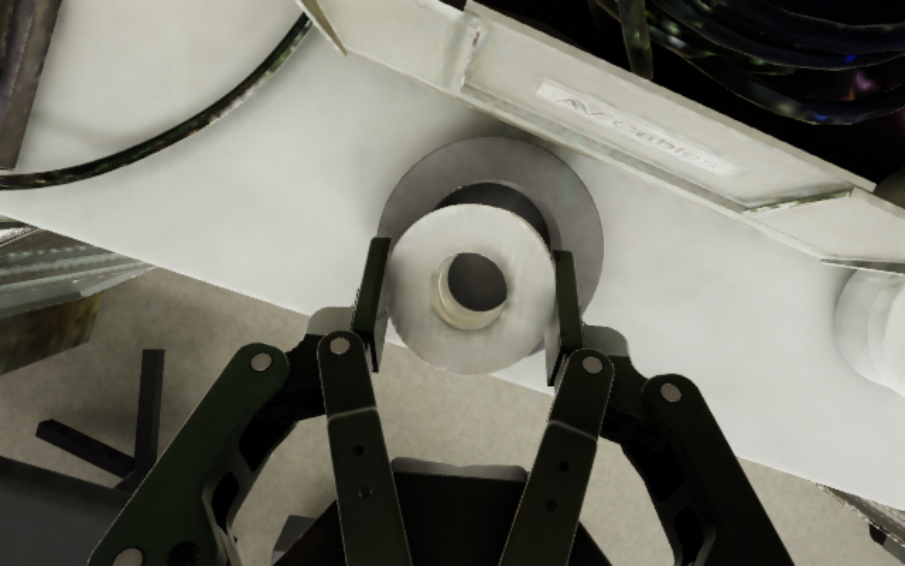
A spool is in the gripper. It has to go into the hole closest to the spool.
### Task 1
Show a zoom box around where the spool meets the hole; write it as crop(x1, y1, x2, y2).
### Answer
crop(280, 60, 640, 420)
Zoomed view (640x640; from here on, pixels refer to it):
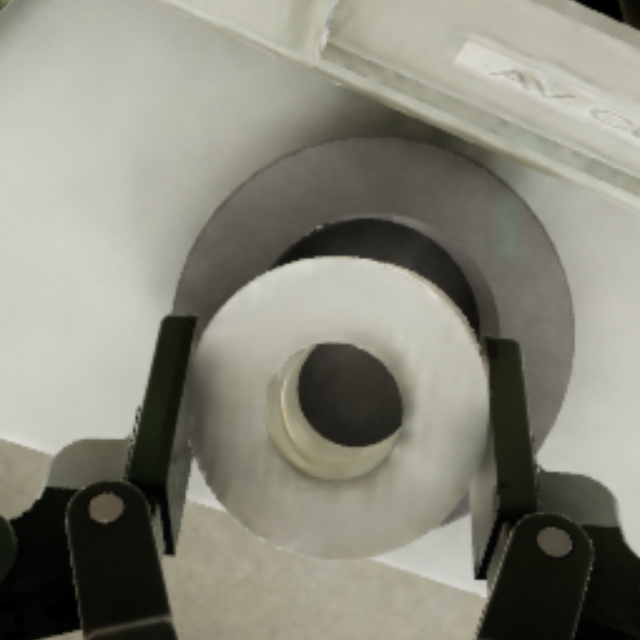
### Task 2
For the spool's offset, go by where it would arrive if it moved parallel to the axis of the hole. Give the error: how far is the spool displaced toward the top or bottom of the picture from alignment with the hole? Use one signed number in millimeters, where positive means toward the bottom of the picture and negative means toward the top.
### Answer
+8.8 mm
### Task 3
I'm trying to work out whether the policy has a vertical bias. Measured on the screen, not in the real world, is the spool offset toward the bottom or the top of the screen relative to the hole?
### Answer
Bottom
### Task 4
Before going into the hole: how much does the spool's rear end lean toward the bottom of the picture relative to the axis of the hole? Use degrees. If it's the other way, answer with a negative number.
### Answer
0
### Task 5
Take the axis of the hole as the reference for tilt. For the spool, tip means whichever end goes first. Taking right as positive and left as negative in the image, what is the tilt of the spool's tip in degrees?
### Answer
12°
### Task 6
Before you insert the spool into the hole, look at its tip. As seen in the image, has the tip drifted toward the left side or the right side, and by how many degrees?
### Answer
The right side, 12 degrees
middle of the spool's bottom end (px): (354, 389)
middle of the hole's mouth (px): (374, 342)
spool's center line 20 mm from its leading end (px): (341, 403)
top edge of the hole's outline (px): (375, 212)
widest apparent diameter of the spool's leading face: 259 px
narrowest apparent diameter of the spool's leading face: 254 px
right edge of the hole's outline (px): (500, 341)
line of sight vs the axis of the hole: 8°
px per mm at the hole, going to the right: 4.9
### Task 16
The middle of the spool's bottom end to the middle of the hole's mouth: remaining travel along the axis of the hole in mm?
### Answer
Hard to tell from nearly end-on: roughly 0 to 21 mm. A look from the side would help.
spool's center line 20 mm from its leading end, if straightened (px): (365, 403)
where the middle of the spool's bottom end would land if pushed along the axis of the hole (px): (351, 385)
